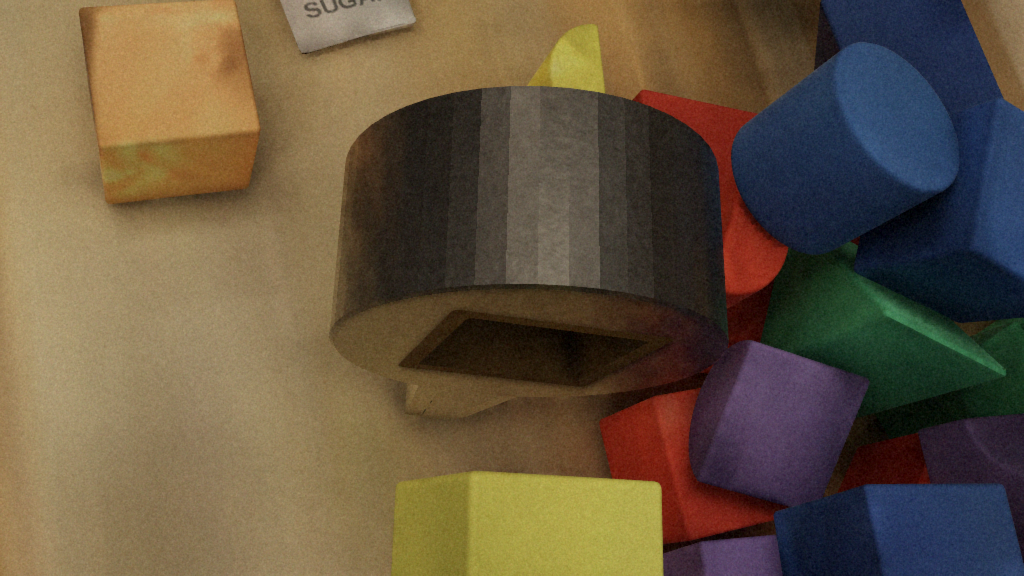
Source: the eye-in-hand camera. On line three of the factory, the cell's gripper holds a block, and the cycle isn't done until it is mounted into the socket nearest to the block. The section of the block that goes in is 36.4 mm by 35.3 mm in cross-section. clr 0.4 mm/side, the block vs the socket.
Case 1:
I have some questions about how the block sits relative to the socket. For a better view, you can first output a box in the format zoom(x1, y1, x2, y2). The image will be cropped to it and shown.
zoom(280, 126, 730, 576)
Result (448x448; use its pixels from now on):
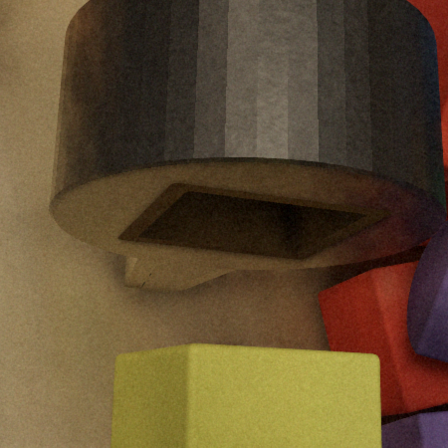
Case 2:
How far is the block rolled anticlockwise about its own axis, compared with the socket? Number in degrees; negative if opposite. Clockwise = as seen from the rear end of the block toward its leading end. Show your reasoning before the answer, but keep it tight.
Across its leading end, its midline runs from (148,348) to (327,357)
Matched to the socket, that would run from (144,349) to (333,357)
So it's rolled about 7° clockwise
So: -7
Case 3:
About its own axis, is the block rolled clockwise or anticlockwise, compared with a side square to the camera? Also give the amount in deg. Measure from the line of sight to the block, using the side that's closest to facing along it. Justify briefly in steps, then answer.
Across its leading end, its midline runs from (148,348) to (327,357)
Square to the camera, that would run from (141,351) to (342,354)
So it's rolled about 28° clockwise
So: clockwise, 28°
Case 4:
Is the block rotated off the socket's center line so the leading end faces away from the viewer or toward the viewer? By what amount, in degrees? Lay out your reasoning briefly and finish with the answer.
If it were straight, the block would be seen about 82° from end-on
It's seen about 86° from end-on
Its rear end leans 86 - 82 = 4° away from the viewer, so its leading end points toward the viewer
So: toward, 4°
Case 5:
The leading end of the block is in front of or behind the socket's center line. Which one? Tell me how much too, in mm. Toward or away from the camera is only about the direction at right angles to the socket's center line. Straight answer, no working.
in front, 15.5 mm
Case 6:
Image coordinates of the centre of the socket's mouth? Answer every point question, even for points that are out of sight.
(246,226)
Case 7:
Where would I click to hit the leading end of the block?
(242,353)
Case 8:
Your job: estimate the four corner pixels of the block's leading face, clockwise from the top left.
(113,353), (191,341), (382,352), (280,362)
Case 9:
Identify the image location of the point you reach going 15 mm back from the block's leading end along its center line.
(241,439)
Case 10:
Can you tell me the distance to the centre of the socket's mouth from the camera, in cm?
19.0 cm
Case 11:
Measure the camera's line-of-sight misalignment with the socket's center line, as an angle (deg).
74°
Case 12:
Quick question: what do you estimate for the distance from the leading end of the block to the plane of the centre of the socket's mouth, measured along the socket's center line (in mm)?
28.1 mm
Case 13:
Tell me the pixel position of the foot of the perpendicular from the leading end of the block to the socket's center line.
(244,364)
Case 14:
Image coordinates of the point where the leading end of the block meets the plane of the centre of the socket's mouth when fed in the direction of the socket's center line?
(244,204)
